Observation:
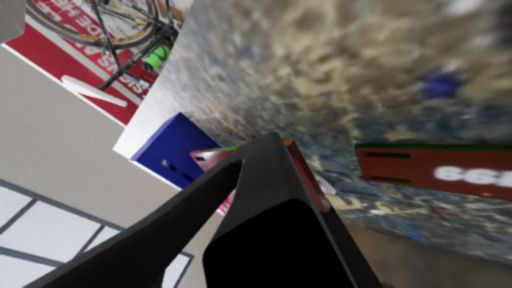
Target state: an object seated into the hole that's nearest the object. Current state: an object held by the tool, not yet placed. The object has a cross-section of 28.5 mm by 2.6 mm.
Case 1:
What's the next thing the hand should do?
Twist the object 13° counterclockwise, as seen from its tail end. Move the object 5 mm down in the image and 5 mm toward the camera. Then push it straight in.
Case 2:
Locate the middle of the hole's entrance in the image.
[179, 172]
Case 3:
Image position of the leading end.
[204, 168]
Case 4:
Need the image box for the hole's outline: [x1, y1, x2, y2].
[161, 159, 195, 183]
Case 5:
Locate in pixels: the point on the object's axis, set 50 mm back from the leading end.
[250, 173]
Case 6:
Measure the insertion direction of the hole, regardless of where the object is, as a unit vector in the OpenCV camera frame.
[-0.65, 0.06, 0.75]
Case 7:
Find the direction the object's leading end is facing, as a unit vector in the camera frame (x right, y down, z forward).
[-0.63, 0.07, 0.77]
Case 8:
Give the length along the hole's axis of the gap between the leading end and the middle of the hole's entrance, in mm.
33 mm
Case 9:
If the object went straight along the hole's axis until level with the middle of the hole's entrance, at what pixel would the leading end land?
[186, 166]
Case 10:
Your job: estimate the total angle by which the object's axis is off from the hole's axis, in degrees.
1°
